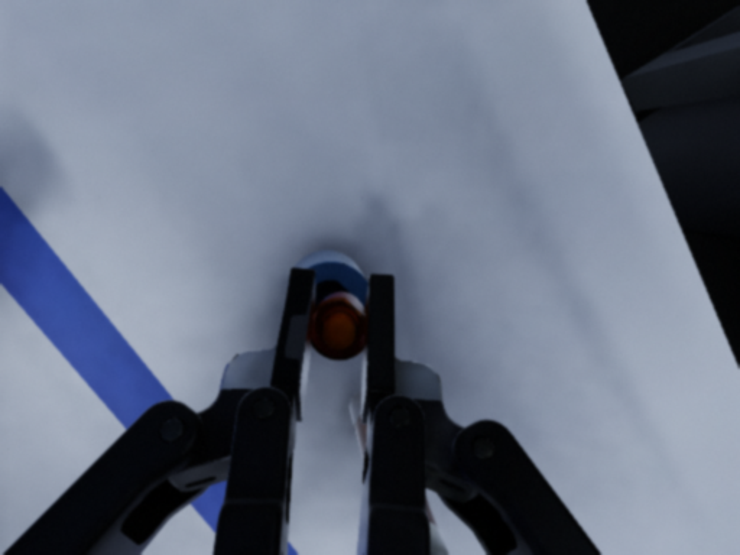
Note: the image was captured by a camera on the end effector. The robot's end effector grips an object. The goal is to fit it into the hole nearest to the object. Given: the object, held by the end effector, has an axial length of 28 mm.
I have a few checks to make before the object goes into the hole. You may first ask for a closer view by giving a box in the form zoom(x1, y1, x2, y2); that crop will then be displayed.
zoom(260, 230, 410, 380)
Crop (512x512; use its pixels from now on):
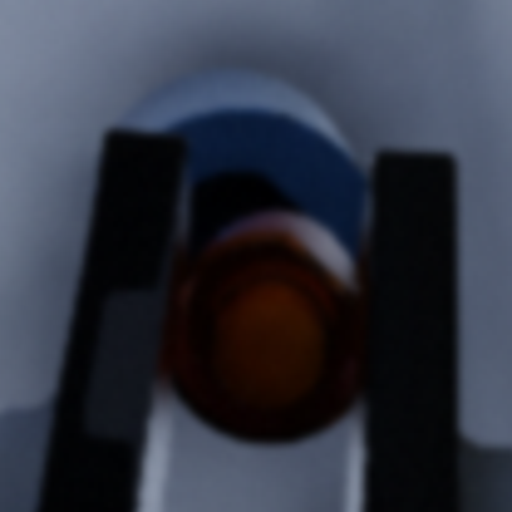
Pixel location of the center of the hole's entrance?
[239, 254]
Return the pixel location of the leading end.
[275, 284]
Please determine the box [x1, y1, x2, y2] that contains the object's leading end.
[198, 209, 352, 359]
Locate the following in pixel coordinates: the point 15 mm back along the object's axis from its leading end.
[272, 318]
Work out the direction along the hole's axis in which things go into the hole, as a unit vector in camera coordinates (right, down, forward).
[-0.15, -0.21, 0.97]
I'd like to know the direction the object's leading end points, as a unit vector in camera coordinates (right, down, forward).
[-0.04, -0.13, 0.99]
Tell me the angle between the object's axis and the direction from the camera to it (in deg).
12
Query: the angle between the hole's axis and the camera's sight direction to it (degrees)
16
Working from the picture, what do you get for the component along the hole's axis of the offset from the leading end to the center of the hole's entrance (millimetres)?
21.6
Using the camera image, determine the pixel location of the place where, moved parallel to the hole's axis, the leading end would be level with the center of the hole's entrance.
[258, 230]
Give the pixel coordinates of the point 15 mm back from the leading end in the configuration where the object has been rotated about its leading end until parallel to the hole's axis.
[291, 331]
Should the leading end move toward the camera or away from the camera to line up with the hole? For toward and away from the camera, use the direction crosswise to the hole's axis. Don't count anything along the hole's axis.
away
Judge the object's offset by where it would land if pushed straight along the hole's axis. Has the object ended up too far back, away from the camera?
No
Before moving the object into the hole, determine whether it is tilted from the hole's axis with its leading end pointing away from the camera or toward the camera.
away
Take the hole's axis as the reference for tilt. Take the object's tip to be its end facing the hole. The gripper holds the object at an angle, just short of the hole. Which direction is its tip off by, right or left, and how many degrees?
Right, 5 degrees
